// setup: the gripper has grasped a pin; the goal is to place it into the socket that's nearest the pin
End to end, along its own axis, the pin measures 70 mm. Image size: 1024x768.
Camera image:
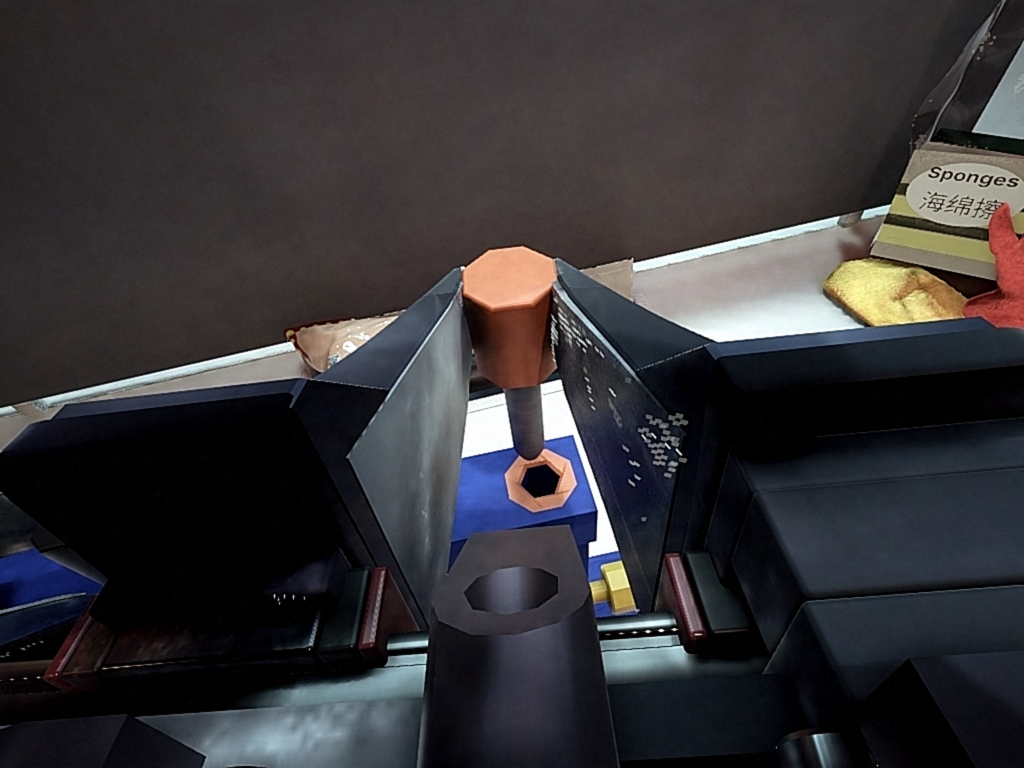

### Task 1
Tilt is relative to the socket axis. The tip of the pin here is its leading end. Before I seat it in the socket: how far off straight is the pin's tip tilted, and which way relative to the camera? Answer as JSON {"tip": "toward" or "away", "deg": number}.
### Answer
{"tip": "away", "deg": 3}
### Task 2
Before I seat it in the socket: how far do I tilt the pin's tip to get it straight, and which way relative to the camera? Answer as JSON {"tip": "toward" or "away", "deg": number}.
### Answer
{"tip": "toward", "deg": 3}
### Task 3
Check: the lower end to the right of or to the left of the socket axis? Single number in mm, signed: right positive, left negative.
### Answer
-2
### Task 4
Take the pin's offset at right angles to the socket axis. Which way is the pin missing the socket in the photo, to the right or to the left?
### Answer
It's missing it to the left.
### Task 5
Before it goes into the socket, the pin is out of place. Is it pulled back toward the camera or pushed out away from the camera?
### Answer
Pushed out
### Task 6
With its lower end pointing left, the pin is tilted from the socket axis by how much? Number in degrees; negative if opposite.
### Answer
1
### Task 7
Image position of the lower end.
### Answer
(530,452)
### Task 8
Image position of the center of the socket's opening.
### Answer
(540,479)
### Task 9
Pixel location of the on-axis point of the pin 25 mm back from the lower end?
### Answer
(524,404)
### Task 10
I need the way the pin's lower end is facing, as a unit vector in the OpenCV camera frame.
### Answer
[0.09, 0.63, 0.77]
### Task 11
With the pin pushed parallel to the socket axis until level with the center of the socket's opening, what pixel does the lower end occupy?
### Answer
(532,468)
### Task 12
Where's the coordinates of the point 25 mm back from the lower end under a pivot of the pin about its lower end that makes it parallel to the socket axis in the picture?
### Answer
(522,401)
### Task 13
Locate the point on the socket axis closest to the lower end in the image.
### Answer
(538,463)
